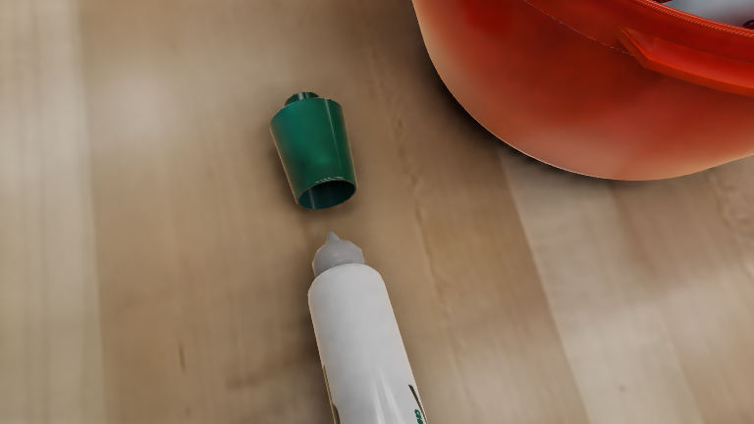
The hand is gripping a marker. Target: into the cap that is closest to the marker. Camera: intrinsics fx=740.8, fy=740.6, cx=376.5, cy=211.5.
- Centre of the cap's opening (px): (327, 195)
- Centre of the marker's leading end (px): (330, 232)
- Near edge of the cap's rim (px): (323, 182)
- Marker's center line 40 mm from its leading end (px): (370, 384)
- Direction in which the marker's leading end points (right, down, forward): [-0.24, -0.75, 0.61]
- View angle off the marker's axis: 53 degrees
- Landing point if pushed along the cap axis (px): (321, 197)
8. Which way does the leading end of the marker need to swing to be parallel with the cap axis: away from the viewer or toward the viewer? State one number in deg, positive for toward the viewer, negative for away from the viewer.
14
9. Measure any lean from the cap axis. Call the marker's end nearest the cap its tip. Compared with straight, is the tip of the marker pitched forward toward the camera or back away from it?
The tip is pitched back away from the camera.
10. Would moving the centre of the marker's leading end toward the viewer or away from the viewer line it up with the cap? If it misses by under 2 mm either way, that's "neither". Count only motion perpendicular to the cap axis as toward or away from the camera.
neither
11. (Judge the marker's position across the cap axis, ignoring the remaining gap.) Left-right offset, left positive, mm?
1.6 mm
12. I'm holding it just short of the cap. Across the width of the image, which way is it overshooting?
To the left.
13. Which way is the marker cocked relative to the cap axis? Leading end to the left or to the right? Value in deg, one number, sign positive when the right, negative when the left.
0
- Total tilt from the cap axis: 14 degrees
